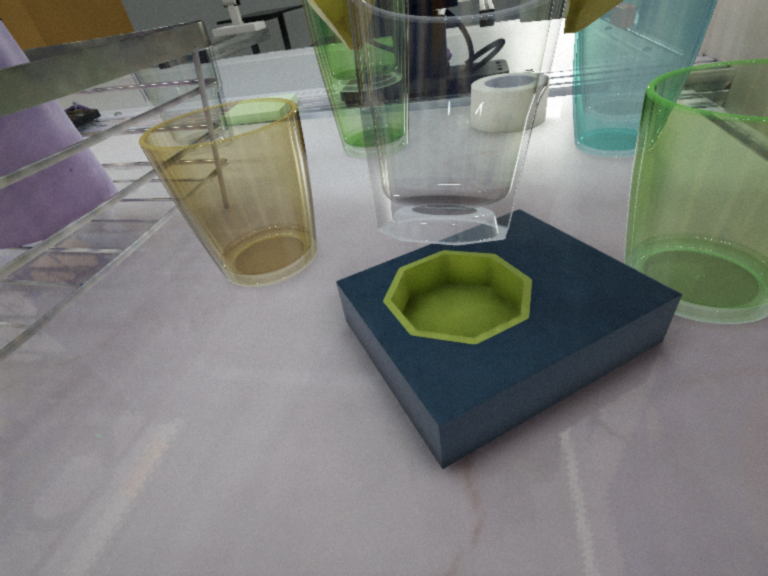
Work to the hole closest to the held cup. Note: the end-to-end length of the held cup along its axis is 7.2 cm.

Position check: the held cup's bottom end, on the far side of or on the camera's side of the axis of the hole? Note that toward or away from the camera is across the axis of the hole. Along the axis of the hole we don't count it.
far side
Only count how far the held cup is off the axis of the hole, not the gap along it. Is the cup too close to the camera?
No.
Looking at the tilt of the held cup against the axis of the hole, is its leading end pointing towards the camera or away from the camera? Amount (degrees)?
towards, 19°
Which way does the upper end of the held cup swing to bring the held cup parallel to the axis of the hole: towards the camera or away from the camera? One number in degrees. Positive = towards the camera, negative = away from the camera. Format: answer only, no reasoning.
19
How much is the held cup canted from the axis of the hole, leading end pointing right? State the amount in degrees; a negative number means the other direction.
-5
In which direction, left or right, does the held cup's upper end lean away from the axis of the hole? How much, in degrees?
right, 5°
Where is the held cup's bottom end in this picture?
(443, 229)
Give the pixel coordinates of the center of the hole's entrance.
(457, 290)
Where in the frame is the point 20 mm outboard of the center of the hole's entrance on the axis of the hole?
(456, 247)
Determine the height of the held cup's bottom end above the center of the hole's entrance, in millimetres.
26.1 mm
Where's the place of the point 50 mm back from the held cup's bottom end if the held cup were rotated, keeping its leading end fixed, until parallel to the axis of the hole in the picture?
(436, 75)
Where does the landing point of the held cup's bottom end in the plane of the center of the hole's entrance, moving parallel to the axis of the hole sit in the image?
(446, 286)
